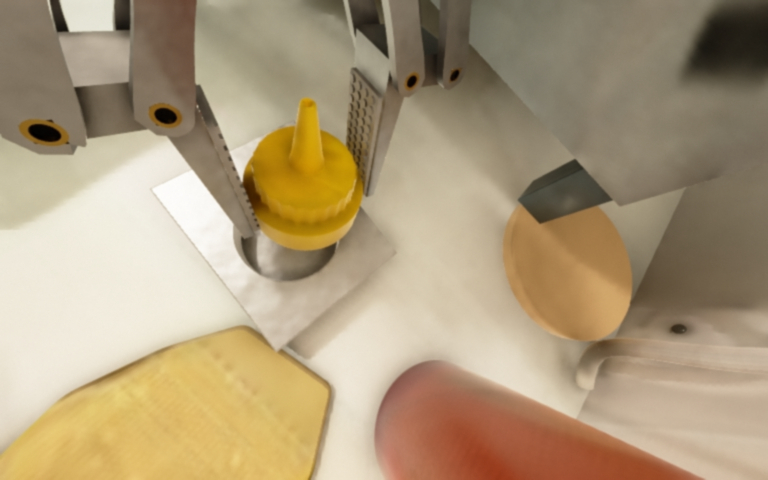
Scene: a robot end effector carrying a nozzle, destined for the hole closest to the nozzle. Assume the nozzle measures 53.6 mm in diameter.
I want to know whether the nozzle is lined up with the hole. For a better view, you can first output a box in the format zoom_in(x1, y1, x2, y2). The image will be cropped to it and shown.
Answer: zoom_in(180, 80, 440, 340)
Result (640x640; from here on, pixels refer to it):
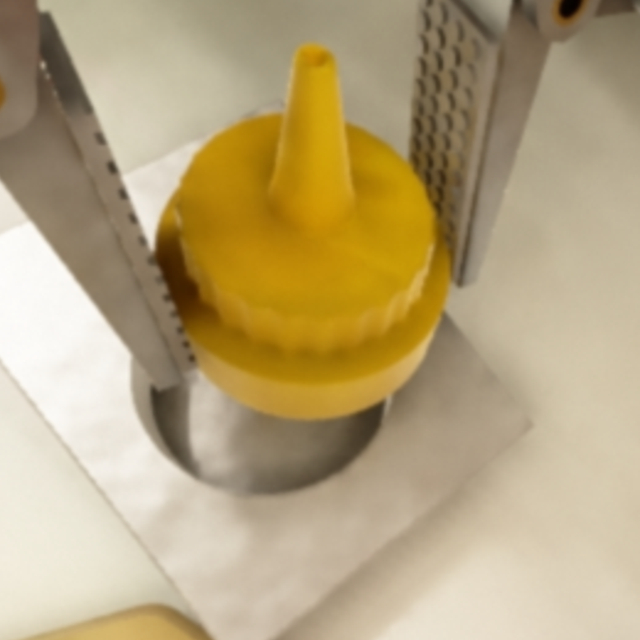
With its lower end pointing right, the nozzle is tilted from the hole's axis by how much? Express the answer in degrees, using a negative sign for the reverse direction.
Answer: -2
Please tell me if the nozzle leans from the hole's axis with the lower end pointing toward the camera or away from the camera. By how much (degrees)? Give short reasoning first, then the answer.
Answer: If it were straight, the nozzle would be seen about 20° from end-on
It's seen about 28° from end-on
Its top leans 28 - 20 = 8° away from the camera, so its lower end points toward the camera
Answer: Toward, 8 degrees
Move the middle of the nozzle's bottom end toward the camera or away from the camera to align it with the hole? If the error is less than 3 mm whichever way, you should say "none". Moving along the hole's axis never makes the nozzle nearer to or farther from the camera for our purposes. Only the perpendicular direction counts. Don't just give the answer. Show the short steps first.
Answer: Lower end at (311, 303), hole at (269, 369)
Gap along the axis ≈ 6.4 mm
Pushed straight in, it lands at (311, 313)
Its miss has a component of 51.5 px away from the camera
Scale that way ≈ 4.32 px/mm
Offset = 51.5 / 4.32 = 11.9 mm
Answer: Toward
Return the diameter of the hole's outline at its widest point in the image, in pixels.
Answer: 264 px
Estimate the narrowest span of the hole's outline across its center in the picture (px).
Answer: 240 px
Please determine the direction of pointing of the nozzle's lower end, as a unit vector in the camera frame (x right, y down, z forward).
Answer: [-0.28, 0.35, 0.89]
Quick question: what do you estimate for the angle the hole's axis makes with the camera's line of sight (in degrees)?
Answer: 15 degrees
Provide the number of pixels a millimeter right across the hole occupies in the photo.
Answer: 4.9
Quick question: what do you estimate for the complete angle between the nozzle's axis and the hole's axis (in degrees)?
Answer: 8 degrees
